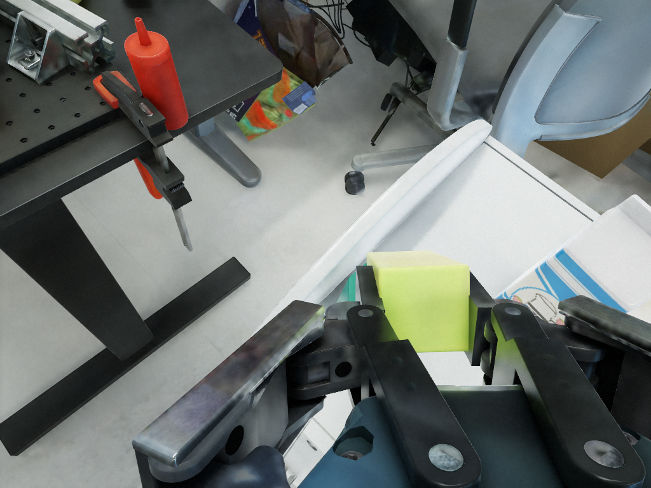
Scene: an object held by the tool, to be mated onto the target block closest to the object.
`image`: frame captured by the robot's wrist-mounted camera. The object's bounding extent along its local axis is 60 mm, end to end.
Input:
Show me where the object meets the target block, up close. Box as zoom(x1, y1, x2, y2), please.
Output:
zoom(260, 110, 530, 380)
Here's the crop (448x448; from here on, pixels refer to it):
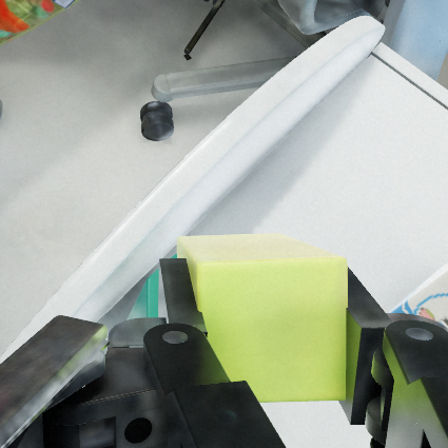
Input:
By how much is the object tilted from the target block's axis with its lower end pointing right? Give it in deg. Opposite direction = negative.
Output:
9
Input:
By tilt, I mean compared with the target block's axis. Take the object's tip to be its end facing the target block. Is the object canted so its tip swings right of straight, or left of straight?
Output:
Right
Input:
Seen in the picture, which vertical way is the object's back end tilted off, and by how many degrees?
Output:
Down, 32°
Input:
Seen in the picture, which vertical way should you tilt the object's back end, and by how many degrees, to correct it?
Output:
Up, 32°
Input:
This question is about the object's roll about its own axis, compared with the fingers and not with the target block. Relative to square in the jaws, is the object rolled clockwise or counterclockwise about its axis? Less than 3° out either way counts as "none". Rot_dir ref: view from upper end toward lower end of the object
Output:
none
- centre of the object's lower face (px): (230, 285)
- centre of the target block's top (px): (208, 305)
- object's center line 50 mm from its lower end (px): (264, 321)
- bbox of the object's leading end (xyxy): [176, 232, 284, 337]
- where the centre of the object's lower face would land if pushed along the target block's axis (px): (214, 306)
